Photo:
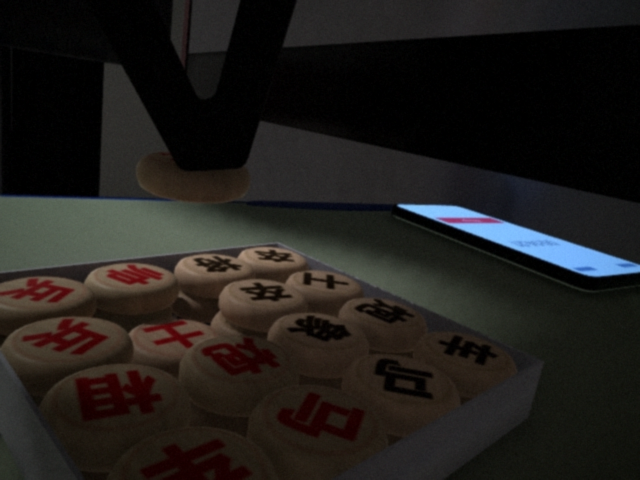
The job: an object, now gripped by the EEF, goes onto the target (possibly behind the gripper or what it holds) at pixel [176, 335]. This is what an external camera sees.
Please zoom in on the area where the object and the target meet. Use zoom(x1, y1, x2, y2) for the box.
zoom(0, 70, 330, 400)
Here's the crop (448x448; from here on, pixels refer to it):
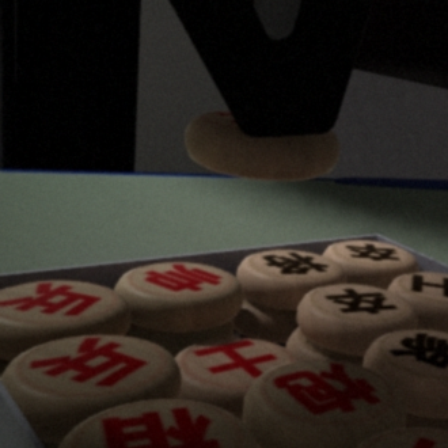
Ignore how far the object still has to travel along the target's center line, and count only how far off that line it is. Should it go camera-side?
No.
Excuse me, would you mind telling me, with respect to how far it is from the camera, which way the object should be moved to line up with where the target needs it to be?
Farther from the camera
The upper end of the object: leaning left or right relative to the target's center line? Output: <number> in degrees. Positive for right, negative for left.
-1
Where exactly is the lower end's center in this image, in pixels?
(262, 166)
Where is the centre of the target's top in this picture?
(239, 360)
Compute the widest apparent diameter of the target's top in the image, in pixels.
131
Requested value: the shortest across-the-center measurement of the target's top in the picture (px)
57
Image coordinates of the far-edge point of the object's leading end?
(263, 152)
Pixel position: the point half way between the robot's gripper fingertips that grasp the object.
(289, 135)
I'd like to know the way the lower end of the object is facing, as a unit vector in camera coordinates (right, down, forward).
[-0.14, 0.95, 0.27]
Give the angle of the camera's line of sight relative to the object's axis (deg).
78
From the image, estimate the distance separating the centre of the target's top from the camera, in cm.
14.7 cm
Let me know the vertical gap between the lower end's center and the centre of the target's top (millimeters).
40
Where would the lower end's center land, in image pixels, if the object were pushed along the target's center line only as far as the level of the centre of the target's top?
(246, 366)
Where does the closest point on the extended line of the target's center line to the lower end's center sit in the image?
(255, 162)
